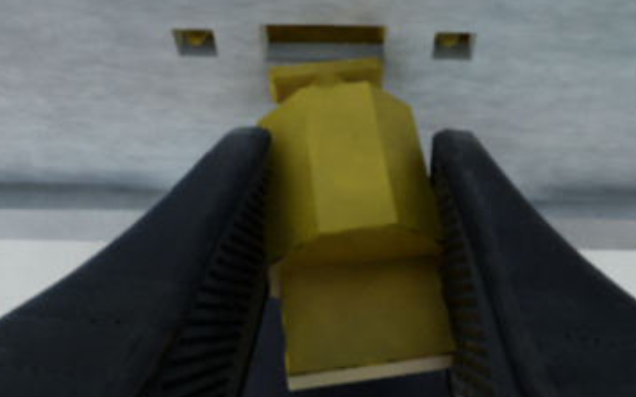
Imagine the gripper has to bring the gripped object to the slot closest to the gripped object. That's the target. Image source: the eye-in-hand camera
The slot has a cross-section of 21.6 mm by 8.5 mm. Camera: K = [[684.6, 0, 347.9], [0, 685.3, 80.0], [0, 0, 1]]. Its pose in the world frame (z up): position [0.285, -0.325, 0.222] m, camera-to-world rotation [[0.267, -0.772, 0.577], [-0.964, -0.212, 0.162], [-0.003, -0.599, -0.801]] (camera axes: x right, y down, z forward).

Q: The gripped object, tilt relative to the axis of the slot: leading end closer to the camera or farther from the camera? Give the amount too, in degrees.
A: 2.0° farther

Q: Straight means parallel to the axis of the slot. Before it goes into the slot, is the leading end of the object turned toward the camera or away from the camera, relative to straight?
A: away

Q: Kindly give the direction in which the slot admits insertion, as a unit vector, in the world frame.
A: [0.97, 0.25, -0.04]

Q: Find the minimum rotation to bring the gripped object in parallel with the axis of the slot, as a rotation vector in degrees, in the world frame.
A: [0, -1, -9]

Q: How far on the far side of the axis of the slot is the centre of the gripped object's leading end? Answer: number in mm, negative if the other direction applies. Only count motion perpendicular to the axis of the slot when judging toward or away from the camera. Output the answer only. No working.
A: 4

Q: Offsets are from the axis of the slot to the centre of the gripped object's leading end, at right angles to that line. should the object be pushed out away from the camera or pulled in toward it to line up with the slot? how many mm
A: pulled in toward the camera, 4 mm

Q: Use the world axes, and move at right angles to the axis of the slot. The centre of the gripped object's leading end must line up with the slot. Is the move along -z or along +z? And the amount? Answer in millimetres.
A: 4 mm +z

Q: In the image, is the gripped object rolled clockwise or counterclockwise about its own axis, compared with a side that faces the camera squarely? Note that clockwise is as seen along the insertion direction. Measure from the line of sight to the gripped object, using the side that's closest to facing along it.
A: Clockwise

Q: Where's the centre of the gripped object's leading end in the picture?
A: (324, 71)

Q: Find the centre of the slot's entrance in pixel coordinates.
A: (324, 44)

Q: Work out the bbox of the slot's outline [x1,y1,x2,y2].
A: [261, 27, 385, 61]

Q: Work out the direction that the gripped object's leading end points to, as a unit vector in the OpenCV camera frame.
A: [-0.14, -0.75, 0.64]

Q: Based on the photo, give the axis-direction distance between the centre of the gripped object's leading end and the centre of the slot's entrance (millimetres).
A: 3

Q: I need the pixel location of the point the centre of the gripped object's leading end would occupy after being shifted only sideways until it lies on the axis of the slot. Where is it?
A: (323, 57)

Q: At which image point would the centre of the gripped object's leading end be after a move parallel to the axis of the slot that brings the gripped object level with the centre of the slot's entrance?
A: (325, 59)
